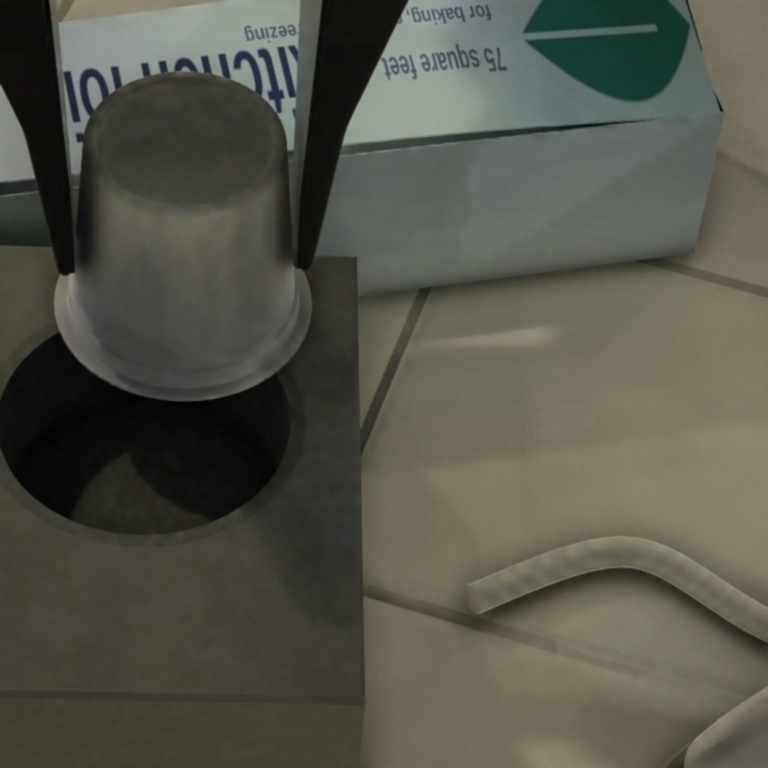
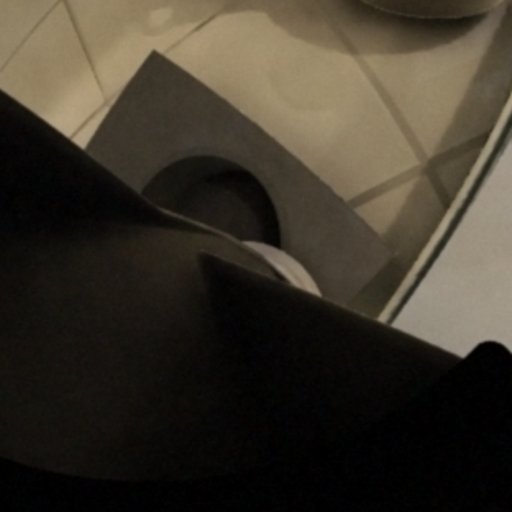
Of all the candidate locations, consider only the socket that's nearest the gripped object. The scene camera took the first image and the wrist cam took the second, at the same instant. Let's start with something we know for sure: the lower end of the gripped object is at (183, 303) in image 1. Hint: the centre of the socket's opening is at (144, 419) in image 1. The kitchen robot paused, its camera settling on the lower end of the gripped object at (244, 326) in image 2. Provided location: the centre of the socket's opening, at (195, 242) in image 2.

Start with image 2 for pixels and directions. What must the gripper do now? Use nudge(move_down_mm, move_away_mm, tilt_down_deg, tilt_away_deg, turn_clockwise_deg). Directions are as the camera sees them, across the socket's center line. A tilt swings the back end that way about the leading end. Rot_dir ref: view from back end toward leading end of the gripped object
nudge(-28.6, 11.8, 1, -1, 0)
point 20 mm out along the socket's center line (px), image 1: (144, 350)
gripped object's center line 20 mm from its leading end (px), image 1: (184, 234)
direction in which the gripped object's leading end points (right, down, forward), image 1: [-0.07, 0.64, 0.76]
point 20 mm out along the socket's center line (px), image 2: (158, 242)
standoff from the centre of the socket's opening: 1 mm
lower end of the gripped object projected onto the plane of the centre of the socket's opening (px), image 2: (245, 326)
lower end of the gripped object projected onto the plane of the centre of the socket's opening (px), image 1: (183, 305)
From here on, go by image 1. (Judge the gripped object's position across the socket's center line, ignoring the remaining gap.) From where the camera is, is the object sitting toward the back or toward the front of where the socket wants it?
back
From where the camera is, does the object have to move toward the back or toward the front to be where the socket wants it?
front
